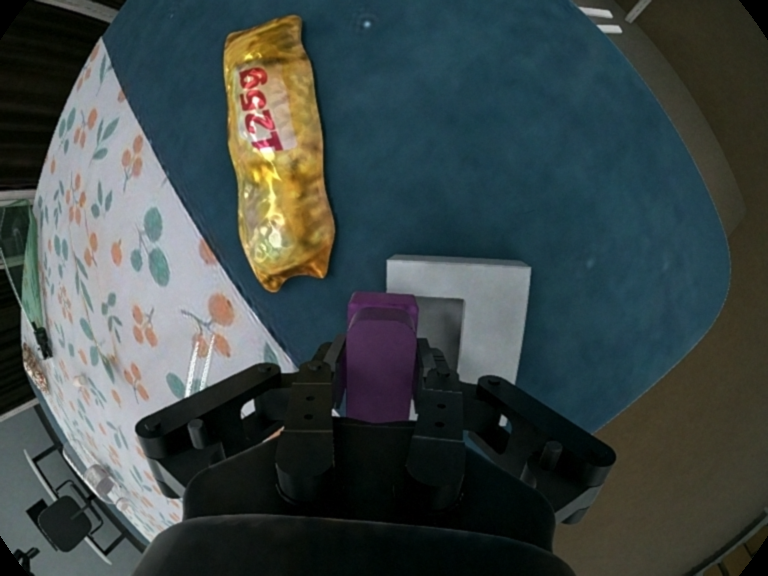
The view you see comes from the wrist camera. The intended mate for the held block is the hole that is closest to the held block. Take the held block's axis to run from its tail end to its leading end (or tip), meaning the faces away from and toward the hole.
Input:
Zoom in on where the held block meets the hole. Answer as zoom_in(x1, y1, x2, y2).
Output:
zoom_in(280, 210, 510, 440)
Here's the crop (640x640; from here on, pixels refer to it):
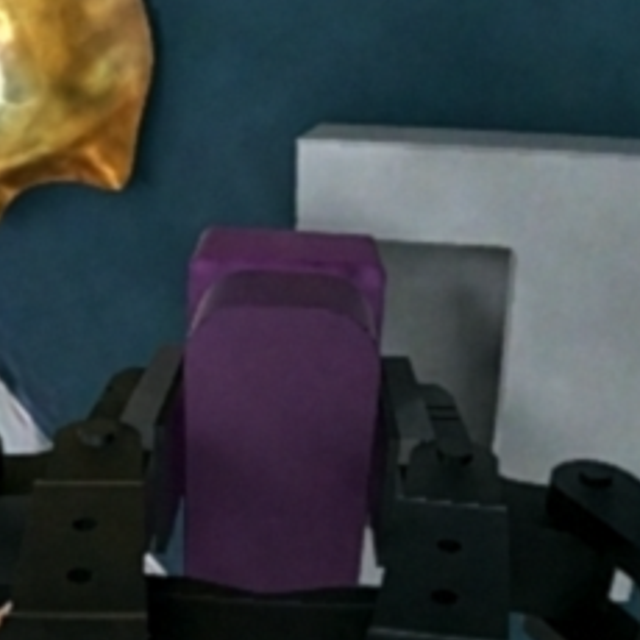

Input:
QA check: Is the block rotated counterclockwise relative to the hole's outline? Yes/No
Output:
No

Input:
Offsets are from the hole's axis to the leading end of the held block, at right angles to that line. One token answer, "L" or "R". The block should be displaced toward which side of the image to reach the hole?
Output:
R

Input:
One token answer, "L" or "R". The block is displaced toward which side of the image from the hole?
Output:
L

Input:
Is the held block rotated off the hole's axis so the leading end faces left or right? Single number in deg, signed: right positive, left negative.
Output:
-11

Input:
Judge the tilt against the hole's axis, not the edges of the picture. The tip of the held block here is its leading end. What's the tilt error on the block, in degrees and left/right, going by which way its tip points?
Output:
11° left
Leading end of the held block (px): (282, 391)
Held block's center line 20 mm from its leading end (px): (279, 440)
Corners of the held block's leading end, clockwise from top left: (203, 225), (377, 234), (352, 532), (198, 524)
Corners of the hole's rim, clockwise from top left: (348, 237), (517, 247), (488, 537), (338, 524)
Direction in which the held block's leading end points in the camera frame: [0.02, -0.23, 0.97]
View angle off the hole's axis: 24°
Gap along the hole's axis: 11.8 mm
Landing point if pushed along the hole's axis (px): (294, 368)
